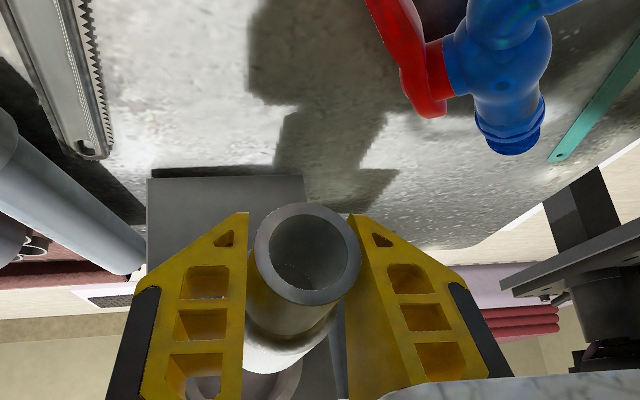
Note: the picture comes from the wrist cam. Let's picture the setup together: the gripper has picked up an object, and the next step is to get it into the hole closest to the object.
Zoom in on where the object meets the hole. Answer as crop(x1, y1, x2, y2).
crop(150, 180, 370, 400)
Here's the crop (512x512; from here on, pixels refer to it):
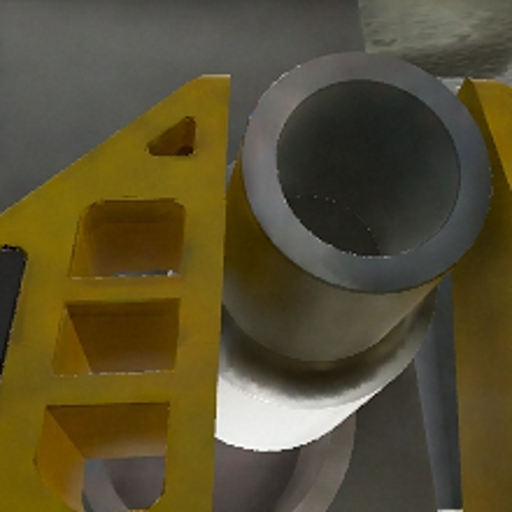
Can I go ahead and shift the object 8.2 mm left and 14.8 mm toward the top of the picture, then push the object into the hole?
No. That move goes the wrong way. Swing the object's rear end 4° toward the bottom of the picture, pivoting on its leading end. Move the object 8.2 mm left and 14.8 mm toward the bottom of the picture. Then guide it straight in.
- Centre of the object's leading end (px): (269, 334)
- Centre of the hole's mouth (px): (219, 417)
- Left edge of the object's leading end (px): (157, 329)
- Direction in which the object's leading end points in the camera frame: [-0.24, 0.48, 0.84]
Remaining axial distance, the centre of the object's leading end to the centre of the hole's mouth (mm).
Can't tell exactly from nearly end-on: roughly 0 to 11 mm. A side view would settle it.
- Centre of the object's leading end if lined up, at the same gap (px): (220, 416)
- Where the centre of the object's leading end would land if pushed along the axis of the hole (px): (268, 335)
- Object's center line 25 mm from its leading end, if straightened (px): (290, 310)
